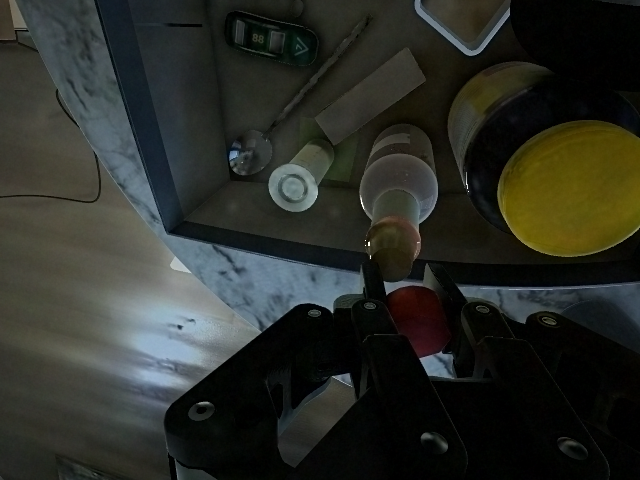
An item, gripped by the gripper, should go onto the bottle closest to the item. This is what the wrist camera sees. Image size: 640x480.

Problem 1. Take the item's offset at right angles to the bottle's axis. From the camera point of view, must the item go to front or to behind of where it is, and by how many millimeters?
To front, 4.0 mm
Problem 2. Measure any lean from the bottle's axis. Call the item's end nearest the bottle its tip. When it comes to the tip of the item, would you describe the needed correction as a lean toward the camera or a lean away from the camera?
Away
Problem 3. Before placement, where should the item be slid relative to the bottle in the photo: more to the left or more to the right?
It should be slid more to the left.
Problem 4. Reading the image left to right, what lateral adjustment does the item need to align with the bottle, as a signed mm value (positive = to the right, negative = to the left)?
-9.0 mm
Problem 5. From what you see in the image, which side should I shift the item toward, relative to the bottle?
The left
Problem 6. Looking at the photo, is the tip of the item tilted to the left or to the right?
To the left.
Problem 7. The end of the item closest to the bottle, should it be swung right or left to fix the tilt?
It should be swung right.
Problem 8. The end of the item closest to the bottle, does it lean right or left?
It leans left.
